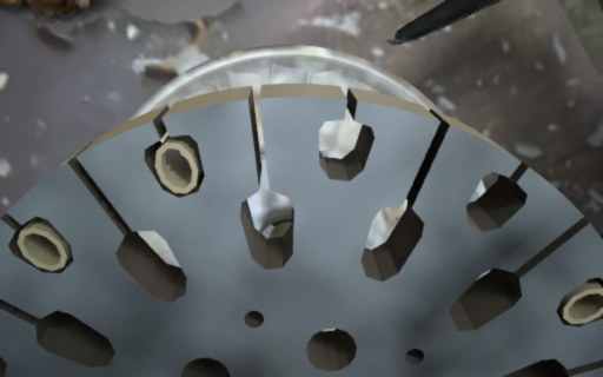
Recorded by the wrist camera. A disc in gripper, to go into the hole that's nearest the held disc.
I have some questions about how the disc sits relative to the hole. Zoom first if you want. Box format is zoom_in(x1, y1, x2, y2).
zoom_in(200, 180, 390, 370)
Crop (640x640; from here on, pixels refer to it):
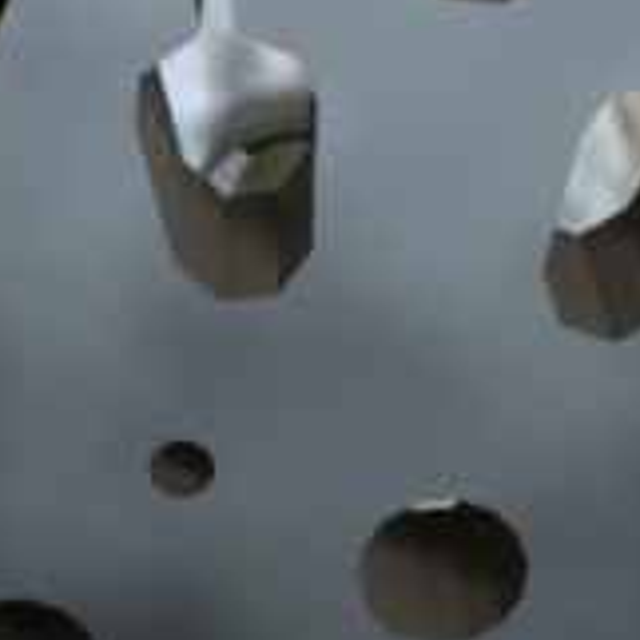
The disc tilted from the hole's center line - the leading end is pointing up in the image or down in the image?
Up
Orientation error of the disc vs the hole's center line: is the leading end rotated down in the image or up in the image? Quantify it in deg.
Up, 11°
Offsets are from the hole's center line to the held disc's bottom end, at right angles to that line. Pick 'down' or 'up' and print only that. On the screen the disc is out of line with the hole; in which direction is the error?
up
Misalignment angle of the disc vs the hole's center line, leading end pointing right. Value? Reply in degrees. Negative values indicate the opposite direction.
0
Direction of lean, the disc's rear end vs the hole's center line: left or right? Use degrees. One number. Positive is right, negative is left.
0
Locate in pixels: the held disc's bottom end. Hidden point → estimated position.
(298, 204)
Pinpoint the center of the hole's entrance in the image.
(301, 250)
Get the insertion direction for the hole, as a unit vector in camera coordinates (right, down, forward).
[-0.03, -0.15, 0.99]
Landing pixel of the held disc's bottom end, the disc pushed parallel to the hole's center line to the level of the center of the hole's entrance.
(298, 198)
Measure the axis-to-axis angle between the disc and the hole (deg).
11°
